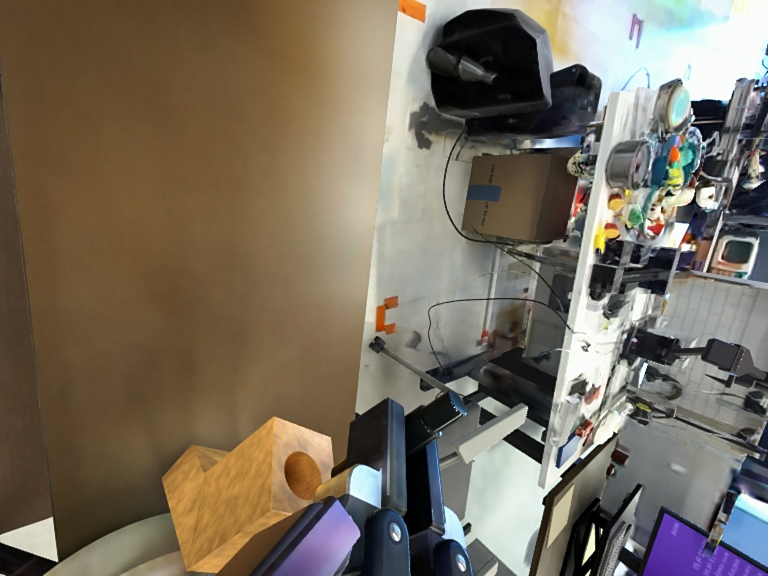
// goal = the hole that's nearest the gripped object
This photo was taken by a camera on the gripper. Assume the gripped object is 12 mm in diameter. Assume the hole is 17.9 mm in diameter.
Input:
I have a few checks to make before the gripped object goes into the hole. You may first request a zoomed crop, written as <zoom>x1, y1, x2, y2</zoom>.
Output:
<zoom>220, 366, 430, 576</zoom>
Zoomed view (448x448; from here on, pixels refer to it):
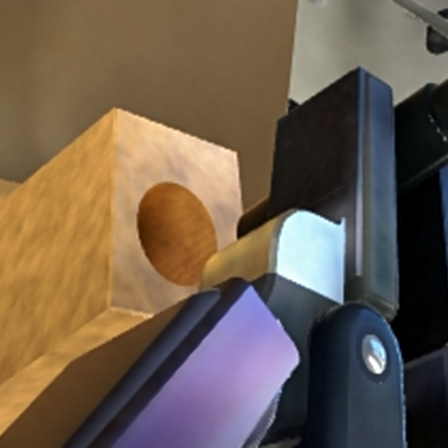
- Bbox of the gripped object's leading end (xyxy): [235, 209, 285, 279]
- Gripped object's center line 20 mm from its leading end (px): [340, 189]
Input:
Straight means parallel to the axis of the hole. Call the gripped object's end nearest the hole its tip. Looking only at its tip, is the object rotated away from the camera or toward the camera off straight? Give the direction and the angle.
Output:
Away from the camera, 2°
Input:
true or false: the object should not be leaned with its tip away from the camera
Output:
true
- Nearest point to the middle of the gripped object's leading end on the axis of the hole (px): [206, 211]
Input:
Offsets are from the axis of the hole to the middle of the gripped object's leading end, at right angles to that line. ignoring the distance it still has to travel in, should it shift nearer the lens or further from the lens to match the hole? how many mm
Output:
nearer the lens, 8 mm
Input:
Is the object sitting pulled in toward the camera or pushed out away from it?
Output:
Pushed out away from the camera, 8 mm.
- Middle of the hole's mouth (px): [178, 232]
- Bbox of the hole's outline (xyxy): [137, 182, 217, 286]
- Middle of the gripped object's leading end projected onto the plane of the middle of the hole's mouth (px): [232, 263]
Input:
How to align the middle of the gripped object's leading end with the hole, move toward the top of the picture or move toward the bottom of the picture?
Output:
Up
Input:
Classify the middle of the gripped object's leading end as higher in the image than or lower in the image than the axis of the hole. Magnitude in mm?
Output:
Lower, 10 mm
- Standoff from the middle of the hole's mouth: 7 mm
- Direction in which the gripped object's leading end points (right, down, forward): [-0.72, 0.62, 0.31]
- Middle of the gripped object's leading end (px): [260, 243]
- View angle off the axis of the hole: 48°
